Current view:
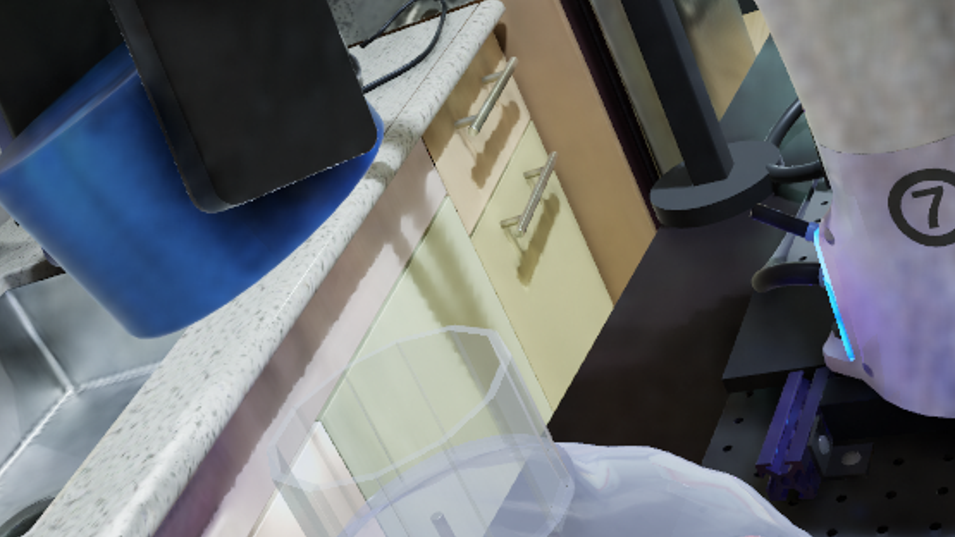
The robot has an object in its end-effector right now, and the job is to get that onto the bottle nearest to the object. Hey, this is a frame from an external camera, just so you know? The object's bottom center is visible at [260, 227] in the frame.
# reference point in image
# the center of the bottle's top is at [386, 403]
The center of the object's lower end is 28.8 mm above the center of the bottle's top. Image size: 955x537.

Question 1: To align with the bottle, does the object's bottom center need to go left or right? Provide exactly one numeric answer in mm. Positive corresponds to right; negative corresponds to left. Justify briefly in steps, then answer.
Bottom at [260, 227], bottle at [386, 403]
Gap along the axis ≈ 28.8 mm
Pushed straight on, it lands at [358, 406]
Its miss has a component of 26.4 px left
Scale that way ≈ 7.48 px/mm
Offset = 26.4 / 7.48 = 3.5 mm
Answer: 3.5

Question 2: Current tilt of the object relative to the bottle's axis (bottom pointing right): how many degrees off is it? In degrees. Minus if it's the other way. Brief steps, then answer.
Bottom at [260, 227]
20 mm back along its center line: [153, 108]
If it were straight, that would be at [184, 88]
The difference has a component of 37.2 px left
At about 8.32 px/mm, that's 37.2 / 8.32 = 4.5 mm
Its upper end leans asin(4.5 / 20) = 13° that way, so its bottom points right
Answer: 13

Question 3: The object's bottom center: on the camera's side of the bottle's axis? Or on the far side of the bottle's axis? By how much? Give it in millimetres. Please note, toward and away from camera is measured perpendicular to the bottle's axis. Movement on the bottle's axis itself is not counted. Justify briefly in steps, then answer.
Bottom at [260, 227], bottle at [386, 403]
Gap along the axis ≈ 28.8 mm
Pushed straight on, it lands at [358, 406]
Its miss has a component of 10.2 px away from the camera
Scale that way ≈ 3.18 px/mm
Offset = 10.2 / 3.18 = 3.2 mm
Answer: 3.2 mm to the far side

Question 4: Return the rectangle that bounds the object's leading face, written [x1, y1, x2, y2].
[133, 119, 389, 345]

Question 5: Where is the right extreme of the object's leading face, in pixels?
[386, 122]

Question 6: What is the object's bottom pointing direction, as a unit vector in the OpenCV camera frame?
[0.58, 0.72, 0.39]

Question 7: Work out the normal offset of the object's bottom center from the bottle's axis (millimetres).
4.8
